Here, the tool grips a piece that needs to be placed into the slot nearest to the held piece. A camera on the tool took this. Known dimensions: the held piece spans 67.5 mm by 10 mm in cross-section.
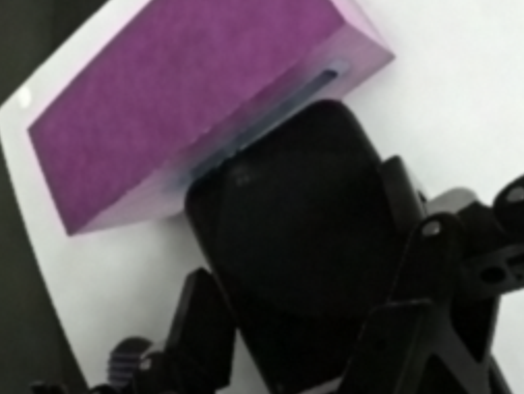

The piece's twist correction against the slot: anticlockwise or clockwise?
The twist correction is anticlockwise.
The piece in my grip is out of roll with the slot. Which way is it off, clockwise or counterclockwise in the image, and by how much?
Clockwise, by 7°.
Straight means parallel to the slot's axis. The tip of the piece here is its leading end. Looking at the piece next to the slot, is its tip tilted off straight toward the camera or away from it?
Its tip is tilted off away from the camera.
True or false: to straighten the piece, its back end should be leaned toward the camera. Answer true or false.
false
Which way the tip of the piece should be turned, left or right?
It should be turned to the left.
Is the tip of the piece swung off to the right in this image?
Yes.
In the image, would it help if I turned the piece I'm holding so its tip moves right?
No
